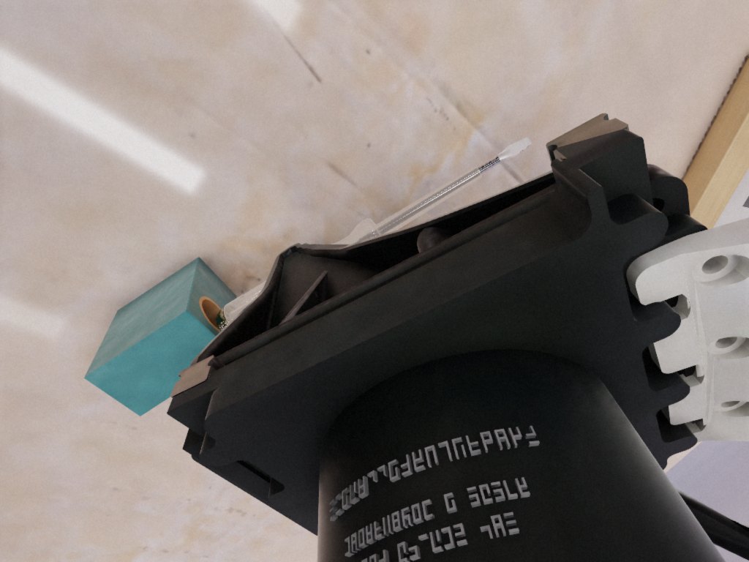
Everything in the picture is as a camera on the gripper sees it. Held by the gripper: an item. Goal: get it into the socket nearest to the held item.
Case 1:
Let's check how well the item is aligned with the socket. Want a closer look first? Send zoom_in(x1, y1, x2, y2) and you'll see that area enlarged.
zoom_in(180, 270, 290, 380)
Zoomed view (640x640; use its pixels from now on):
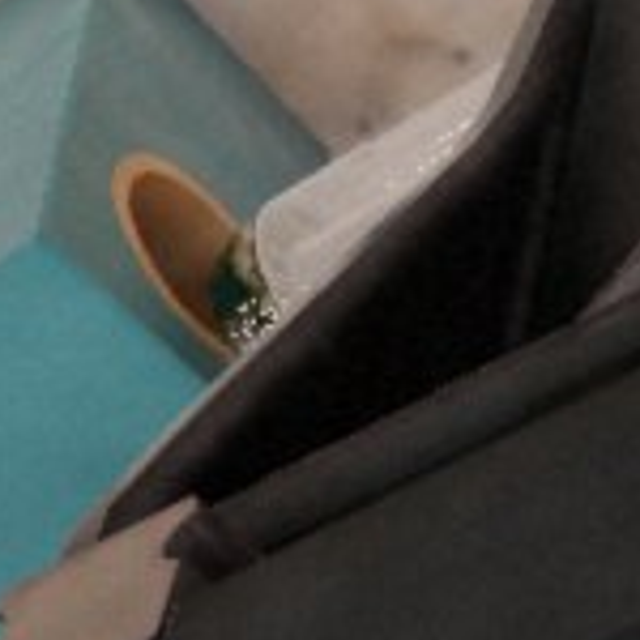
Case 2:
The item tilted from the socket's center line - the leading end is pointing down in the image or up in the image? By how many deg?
Up, 2 deg
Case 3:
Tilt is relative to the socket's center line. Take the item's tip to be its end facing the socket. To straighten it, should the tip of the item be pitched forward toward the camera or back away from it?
The tip should be pitched forward toward the camera.
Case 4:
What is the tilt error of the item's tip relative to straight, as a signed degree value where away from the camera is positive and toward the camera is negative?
+6°
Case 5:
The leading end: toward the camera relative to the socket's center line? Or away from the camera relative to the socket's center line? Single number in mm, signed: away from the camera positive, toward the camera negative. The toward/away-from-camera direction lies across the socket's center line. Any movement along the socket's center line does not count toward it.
-5.3
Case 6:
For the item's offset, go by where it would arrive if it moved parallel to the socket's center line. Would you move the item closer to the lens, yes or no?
No
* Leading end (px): [256, 329]
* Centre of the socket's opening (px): [206, 266]
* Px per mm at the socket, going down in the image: 13.9
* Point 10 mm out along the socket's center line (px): [320, 192]
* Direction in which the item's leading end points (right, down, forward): [-0.85, 0.50, 0.13]
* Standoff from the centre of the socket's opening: 2.4 mm
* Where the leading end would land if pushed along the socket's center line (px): [228, 347]
